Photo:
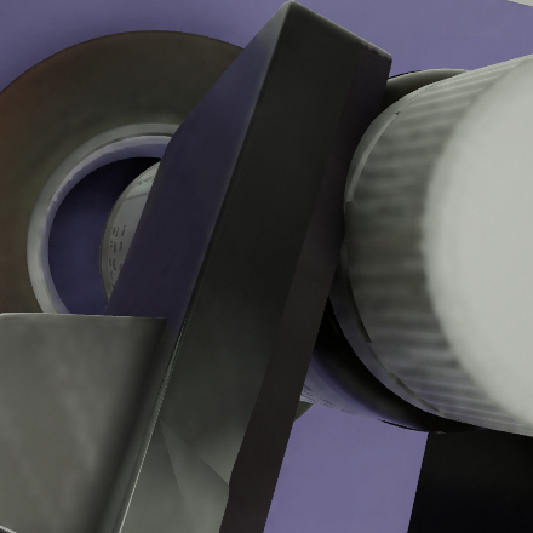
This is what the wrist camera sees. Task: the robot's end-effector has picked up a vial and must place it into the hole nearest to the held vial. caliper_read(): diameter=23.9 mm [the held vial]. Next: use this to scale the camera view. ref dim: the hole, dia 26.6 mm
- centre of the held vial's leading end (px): (201, 260)
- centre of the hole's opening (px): (156, 249)
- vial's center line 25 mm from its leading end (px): (275, 257)
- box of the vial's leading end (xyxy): [96, 154, 301, 367]
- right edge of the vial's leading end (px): (301, 260)
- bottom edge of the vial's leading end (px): (201, 367)
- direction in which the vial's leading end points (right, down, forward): [-0.24, 0.03, 0.97]

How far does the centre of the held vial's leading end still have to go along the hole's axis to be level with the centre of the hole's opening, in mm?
Unclear from nearly end-on: about 0 to 15 mm. A look from the side would settle it.
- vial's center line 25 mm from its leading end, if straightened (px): (228, 256)
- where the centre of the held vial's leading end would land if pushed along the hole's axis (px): (194, 261)

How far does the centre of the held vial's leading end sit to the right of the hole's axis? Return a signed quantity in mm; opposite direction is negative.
4.5

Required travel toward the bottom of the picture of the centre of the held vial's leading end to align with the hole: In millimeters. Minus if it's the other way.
-1.4

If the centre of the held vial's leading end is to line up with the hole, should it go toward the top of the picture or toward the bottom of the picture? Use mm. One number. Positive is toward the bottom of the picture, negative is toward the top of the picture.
-1.4

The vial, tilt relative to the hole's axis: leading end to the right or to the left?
left

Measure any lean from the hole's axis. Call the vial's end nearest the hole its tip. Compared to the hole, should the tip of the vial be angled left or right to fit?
Right.
